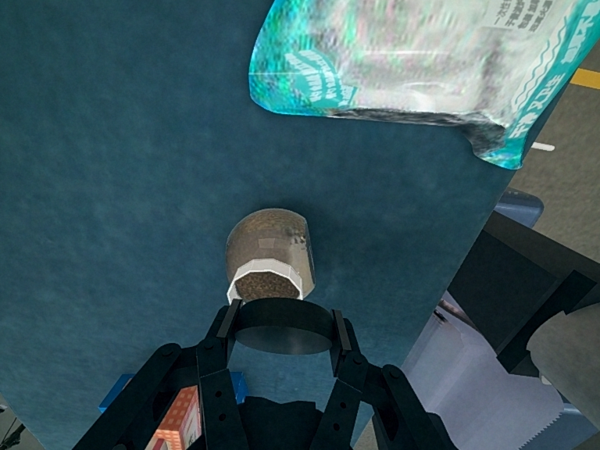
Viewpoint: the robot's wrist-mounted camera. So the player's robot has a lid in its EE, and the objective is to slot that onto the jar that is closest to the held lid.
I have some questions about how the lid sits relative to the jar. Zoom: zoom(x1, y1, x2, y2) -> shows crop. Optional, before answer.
zoom(190, 190, 390, 390)
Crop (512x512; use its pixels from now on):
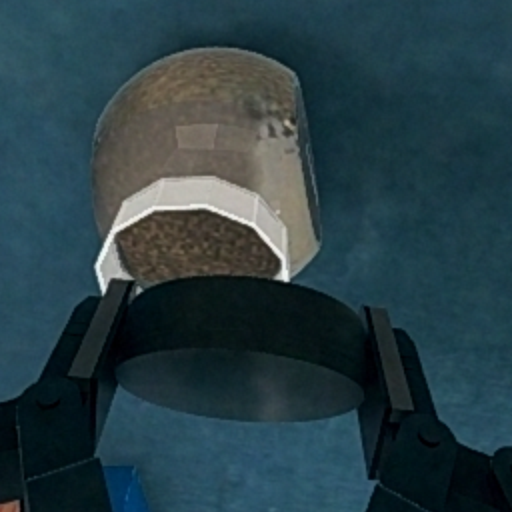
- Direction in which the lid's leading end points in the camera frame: [0.06, -0.74, 0.67]
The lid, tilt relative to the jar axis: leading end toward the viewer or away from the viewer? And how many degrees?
21.5° toward
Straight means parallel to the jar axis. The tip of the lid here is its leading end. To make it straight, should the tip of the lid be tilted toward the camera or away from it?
The tip should be tilted 21.5° away from the camera.
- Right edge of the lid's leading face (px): (360, 338)
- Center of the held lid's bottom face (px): (246, 325)
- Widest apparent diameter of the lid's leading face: 236 px
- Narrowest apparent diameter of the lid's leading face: 87 px
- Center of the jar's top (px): (193, 281)
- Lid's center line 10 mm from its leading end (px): (242, 363)
